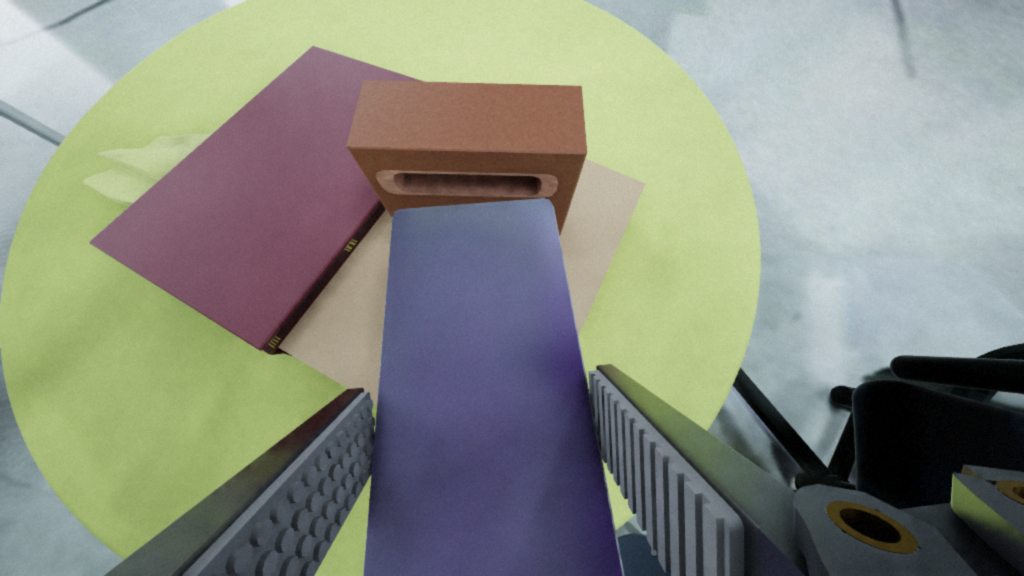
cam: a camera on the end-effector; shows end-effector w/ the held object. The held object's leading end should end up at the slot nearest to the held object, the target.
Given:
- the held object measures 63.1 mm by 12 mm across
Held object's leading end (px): (474,209)
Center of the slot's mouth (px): (468,184)
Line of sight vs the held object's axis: 51°
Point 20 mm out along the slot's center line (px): (465,224)
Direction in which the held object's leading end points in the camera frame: [-0.10, -0.90, 0.42]
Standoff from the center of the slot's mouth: 16.7 mm
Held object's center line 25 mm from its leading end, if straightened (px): (470,266)
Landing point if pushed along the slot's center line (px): (476,175)
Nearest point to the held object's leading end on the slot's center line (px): (465,217)

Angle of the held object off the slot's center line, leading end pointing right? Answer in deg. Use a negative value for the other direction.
-6

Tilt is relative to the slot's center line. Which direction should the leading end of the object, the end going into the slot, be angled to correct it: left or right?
right

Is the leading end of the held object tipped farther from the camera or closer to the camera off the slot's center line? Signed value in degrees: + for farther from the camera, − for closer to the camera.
6

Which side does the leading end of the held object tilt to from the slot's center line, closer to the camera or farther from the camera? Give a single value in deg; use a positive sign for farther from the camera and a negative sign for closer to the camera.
6

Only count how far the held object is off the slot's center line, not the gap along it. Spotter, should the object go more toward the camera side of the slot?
No

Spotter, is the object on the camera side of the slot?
Yes
